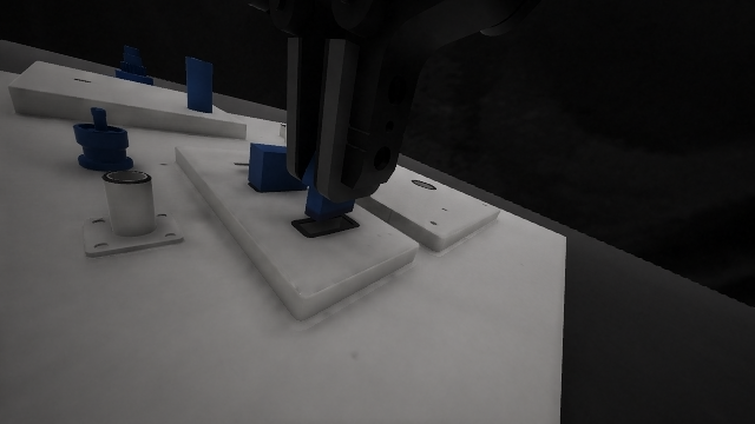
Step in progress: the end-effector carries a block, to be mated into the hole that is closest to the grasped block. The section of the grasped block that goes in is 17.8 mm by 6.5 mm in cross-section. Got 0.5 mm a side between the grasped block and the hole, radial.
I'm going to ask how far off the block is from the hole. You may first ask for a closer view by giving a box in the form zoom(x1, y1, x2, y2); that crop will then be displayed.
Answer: zoom(280, 160, 400, 280)
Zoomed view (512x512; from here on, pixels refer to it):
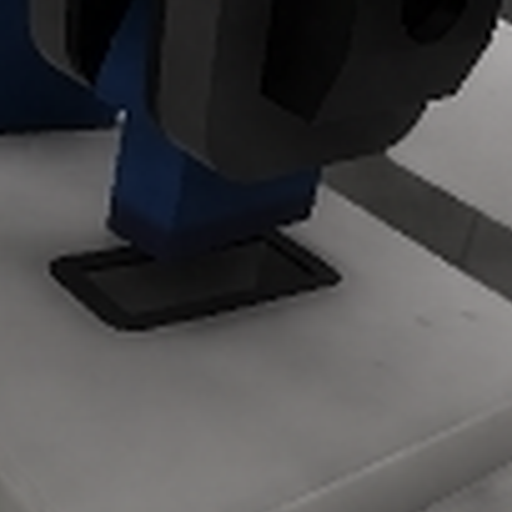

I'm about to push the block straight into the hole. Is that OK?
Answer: Not yet. Turn the block 10 degrees clockwise, as seen from its back end. Then push it straight in.
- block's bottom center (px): (215, 223)
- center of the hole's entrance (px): (205, 271)
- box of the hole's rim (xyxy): [76, 236, 318, 316]
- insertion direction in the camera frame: [-0.27, 0.89, 0.37]
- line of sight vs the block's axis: 66 degrees
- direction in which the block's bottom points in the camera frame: [-0.26, 0.90, 0.36]
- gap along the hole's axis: 4.3 mm
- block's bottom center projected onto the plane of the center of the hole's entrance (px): (206, 268)
